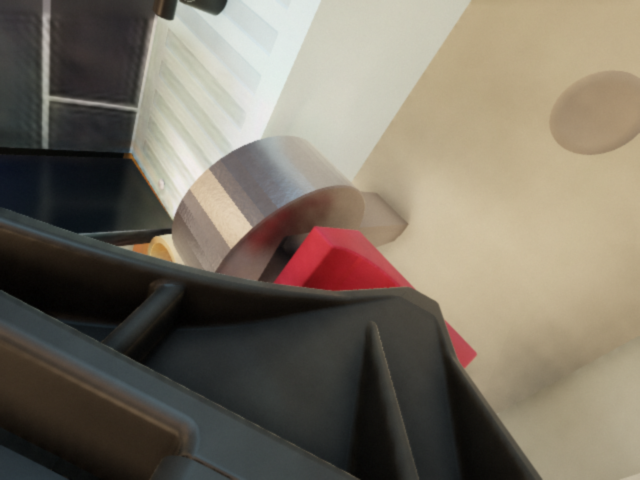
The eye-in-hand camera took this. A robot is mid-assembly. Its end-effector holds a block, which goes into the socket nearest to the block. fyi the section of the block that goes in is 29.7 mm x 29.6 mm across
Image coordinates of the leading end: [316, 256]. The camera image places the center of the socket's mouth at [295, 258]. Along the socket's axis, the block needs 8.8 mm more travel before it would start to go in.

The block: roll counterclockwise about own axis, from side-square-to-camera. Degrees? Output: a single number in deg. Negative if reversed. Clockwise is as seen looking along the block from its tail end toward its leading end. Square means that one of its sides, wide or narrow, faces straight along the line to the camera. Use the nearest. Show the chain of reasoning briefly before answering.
Across its leading end, its midline runs from [295, 283] to [338, 227]
Square to the camera, that would run from [285, 281] to [345, 231]
So it's rolled about 28° counterclockwise
Final answer: 28
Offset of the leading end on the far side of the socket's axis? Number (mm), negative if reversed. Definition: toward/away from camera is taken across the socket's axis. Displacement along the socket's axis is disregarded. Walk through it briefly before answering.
Leading end at [316, 256], socket at [295, 258]
Gap along the axis ≈ 8.8 mm
Pushed straight in, it lands at [302, 240]
Its miss has a component of 9.2 px to the near side
Scale that way ≈ 1.02 px/mm
Offset = 9.2 / 1.02 = 9.0 mm
Final answer: -9.0
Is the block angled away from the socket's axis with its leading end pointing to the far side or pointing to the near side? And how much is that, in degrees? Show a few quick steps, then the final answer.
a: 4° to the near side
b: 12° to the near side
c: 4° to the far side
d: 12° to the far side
If it were straight, the block would be seen about 69° from end-on
It's seen about 65° from end-on
Its tail end leans 69 - 65 = 4° to the near side, so its leading end points to the far side
Final answer: c
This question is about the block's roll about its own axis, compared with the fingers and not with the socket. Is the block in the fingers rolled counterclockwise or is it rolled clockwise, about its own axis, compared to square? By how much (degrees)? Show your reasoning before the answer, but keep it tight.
Across its leading end, its midline runs from [295, 283] to [338, 227]
Square in the fingers, that would run from [300, 282] to [333, 227]
So it's rolled about 11° clockwise
Final answer: 11° clockwise
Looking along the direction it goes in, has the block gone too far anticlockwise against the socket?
No
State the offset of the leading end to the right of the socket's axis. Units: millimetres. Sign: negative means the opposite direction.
6.9
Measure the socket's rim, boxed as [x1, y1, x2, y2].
[252, 228, 335, 289]
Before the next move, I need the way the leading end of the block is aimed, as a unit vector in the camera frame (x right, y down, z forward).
[-0.58, -0.68, 0.45]
